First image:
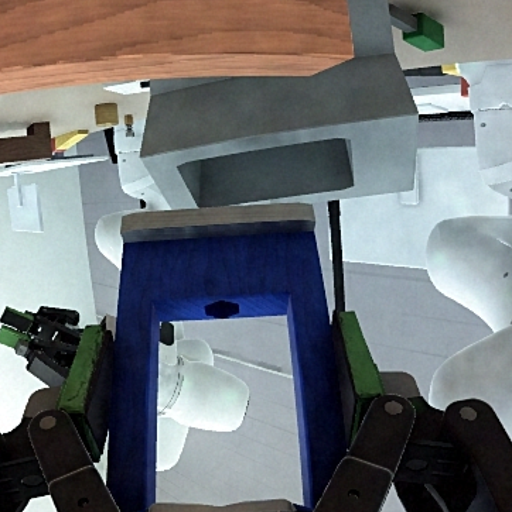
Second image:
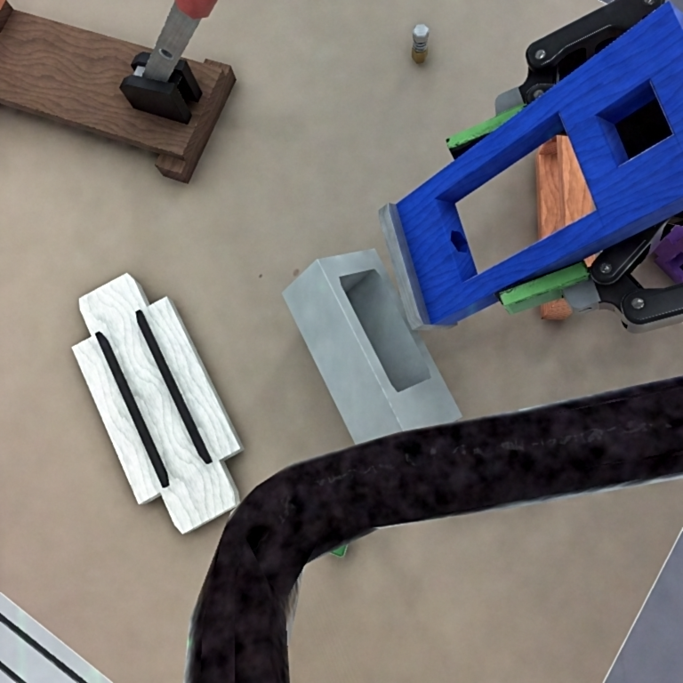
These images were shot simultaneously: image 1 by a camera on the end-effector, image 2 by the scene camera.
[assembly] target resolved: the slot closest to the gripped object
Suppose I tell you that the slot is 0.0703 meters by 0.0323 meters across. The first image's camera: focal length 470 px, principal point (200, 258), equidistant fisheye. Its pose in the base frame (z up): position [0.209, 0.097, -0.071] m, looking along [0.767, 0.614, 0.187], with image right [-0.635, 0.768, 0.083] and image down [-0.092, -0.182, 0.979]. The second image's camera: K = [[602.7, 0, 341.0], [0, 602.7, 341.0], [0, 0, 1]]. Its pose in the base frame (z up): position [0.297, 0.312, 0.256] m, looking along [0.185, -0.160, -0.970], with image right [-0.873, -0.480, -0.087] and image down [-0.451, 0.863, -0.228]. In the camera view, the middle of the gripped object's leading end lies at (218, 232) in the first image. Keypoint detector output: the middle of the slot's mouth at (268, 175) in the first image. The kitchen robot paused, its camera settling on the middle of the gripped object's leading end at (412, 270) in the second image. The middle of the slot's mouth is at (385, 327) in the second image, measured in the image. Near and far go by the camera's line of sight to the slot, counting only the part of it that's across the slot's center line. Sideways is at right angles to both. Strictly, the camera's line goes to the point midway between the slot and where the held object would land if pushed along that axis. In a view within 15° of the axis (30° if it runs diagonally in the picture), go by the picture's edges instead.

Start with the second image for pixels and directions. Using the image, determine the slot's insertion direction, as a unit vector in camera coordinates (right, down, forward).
[-0.56, 0.41, 0.72]

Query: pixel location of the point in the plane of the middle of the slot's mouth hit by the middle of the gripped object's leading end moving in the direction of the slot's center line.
(378, 296)

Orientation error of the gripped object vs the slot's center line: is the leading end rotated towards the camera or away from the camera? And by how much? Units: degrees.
Towards, 1°

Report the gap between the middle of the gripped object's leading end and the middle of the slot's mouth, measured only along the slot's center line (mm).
29.6 mm

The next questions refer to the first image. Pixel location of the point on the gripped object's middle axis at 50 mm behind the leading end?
(223, 357)

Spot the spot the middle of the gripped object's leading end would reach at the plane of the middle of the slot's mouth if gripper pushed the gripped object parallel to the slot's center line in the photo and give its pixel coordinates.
(220, 172)

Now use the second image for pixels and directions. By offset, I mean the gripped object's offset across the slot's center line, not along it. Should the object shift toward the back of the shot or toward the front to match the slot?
Toward the front

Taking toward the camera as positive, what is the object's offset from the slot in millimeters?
-10.7 mm

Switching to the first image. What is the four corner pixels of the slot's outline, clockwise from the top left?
(174, 164), (350, 136), (354, 188), (199, 209)

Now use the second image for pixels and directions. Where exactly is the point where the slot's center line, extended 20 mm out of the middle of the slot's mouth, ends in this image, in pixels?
(408, 311)

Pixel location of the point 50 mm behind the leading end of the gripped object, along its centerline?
(487, 224)

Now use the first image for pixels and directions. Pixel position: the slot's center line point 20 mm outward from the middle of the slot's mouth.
(270, 214)

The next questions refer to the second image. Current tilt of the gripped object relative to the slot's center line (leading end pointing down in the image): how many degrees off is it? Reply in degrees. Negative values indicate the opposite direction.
-5

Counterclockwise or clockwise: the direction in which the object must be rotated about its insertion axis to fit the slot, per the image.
counterclockwise
